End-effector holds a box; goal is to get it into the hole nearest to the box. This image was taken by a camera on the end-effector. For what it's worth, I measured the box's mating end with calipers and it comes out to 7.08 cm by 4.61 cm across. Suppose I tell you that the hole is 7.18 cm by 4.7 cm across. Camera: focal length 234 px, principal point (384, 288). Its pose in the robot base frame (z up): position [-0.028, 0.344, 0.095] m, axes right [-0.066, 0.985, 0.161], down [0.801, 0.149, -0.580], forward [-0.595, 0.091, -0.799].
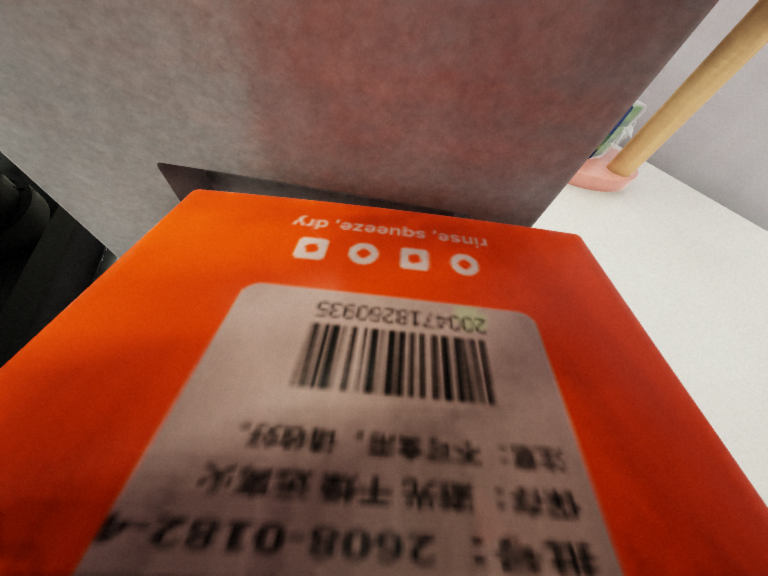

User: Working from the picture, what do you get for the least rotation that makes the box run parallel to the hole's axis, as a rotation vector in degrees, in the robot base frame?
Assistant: [0, 2, 0]
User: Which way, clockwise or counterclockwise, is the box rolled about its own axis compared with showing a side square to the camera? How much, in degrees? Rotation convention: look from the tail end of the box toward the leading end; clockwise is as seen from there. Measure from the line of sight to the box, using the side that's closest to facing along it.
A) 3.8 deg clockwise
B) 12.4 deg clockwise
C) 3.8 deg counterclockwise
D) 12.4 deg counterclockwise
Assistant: A
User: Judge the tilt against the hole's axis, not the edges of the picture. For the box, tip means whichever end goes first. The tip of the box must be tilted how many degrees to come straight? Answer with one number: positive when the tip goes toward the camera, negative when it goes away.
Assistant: +1.6°
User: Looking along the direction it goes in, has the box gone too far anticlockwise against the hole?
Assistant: Yes
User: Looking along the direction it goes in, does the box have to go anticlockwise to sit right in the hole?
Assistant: No
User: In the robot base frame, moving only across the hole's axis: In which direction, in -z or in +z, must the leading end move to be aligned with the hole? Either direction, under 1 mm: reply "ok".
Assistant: -z
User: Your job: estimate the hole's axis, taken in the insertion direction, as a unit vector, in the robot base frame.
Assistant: [-1.00, 0.00, 0.00]
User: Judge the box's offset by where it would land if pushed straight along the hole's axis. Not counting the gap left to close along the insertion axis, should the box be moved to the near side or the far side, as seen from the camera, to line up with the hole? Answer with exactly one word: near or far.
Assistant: far
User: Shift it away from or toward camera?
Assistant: Away
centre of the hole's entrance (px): (328, 259)
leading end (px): (385, 285)
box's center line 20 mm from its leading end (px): (379, 362)
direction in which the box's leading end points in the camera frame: [0.06, -0.78, 0.62]
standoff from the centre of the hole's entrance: 12.0 mm
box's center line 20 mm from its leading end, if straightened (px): (379, 363)
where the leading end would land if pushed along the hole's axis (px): (387, 252)
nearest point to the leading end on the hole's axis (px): (318, 291)
